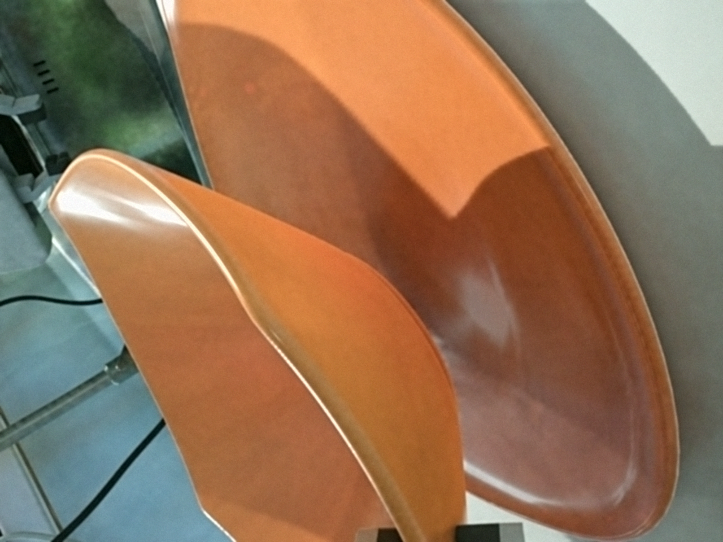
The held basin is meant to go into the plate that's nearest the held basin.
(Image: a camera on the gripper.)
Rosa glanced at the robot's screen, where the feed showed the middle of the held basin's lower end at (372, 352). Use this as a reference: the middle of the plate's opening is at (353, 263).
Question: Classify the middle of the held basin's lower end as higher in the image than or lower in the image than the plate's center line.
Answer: Lower
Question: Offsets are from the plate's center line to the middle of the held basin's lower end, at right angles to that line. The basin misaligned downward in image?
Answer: Yes
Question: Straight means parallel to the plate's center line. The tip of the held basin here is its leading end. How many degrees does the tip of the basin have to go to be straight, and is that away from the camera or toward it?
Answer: 4°, toward the camera
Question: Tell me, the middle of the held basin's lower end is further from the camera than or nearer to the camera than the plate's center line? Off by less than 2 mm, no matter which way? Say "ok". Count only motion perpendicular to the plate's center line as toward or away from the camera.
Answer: Nearer
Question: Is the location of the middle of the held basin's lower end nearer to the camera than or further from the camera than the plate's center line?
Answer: Nearer
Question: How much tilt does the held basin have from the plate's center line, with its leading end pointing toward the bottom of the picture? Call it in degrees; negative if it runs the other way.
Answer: +3
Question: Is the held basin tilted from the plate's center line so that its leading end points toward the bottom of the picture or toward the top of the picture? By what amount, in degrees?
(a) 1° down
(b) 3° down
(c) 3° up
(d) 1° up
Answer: b
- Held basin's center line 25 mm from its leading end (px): (318, 390)
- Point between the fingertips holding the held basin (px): (444, 540)
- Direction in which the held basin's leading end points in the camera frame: [0.75, -0.45, 0.48]
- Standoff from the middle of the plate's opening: 17 mm
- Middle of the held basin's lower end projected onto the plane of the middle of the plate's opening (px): (405, 327)
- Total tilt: 5°
